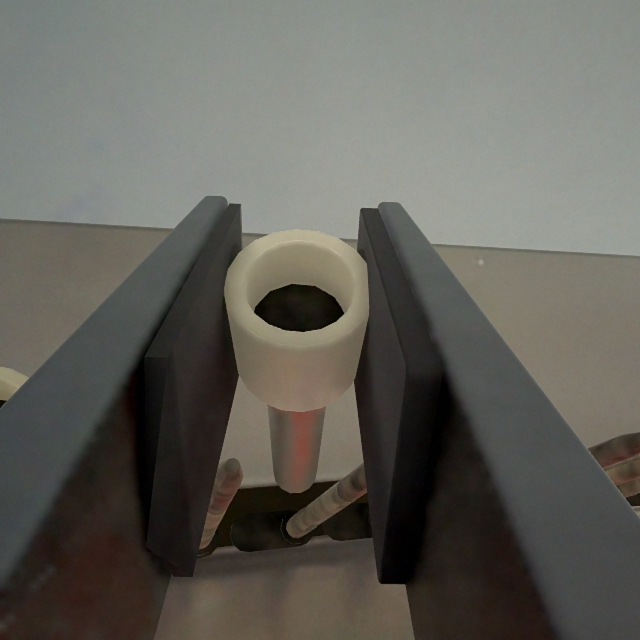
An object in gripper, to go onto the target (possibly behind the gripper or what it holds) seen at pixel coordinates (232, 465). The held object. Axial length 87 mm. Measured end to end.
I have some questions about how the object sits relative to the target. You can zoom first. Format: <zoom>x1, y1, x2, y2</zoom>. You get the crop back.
<zoom>160, 330, 390, 560</zoom>
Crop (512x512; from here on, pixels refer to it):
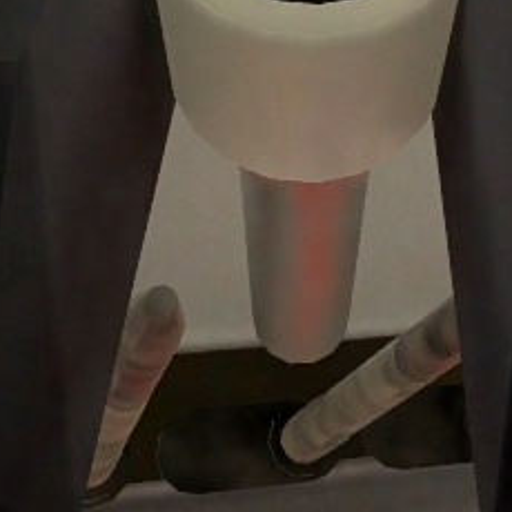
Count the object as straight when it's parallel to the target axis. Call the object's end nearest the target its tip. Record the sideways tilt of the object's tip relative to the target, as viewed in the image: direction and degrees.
Right, 12°
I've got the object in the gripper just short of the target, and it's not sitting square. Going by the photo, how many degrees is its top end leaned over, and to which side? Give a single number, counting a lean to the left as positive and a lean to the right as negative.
12°
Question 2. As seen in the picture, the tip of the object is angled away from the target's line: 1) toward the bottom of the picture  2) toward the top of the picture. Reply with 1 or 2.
1
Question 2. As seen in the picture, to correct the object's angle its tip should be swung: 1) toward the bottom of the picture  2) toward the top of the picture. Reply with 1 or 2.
2
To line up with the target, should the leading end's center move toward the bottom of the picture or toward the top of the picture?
up
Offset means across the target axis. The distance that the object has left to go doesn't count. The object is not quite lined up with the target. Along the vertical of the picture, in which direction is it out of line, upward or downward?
Downward
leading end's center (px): (301, 314)
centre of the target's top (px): (162, 300)
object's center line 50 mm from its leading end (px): (305, 143)
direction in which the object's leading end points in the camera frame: [-0.05, 0.55, 0.83]
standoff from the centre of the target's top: 4.9 mm
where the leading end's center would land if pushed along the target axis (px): (292, 324)
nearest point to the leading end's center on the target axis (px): (167, 290)
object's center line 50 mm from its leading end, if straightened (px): (422, 177)
